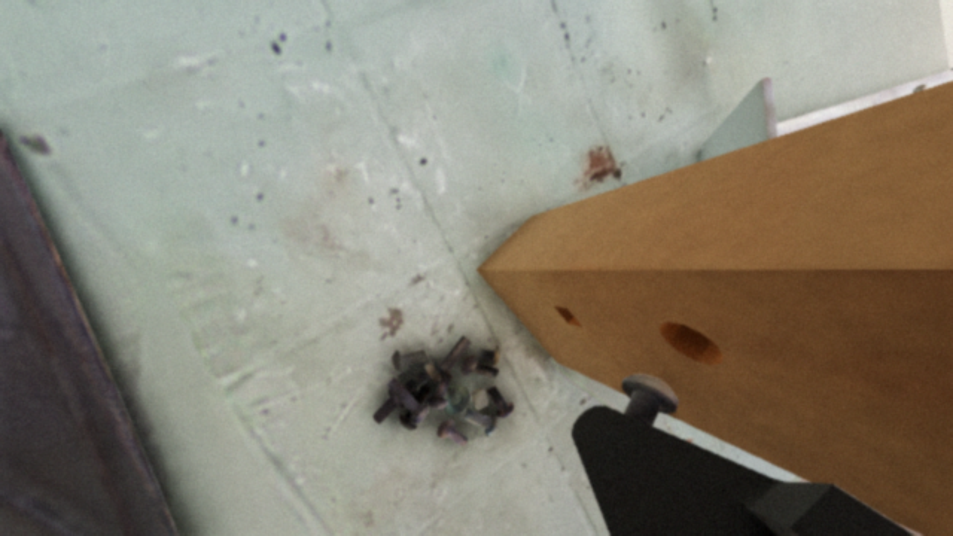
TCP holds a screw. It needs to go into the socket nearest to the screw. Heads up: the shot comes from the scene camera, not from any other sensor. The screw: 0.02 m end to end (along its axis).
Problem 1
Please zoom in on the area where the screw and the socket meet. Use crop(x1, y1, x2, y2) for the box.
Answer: crop(610, 240, 800, 430)
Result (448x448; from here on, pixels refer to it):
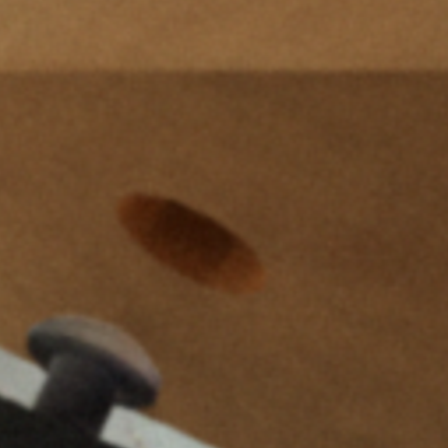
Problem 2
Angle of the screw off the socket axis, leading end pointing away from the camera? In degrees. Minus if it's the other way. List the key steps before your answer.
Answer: If it were straight, the screw would be seen about 72° from end-on
It's seen about 64° from end-on
Its tail end leans 72 - 64 = 8° towards the camera, so its leading end points away from the camera
Final answer: +8
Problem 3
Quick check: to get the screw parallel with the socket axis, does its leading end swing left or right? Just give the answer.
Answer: right
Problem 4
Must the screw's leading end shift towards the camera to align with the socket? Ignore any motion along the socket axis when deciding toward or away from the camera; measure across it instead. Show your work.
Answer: Leading end at [101, 341], socket at [186, 243]
Gap along the axis ≈ 12.2 mm
Pushed straight in, it lands at [192, 225]
Its miss has a component of 19.0 px towards the camera
Scale that way ≈ 5.55 px/mm
Offset = 19.0 / 5.55 = 3.4 mm
Final answer: no
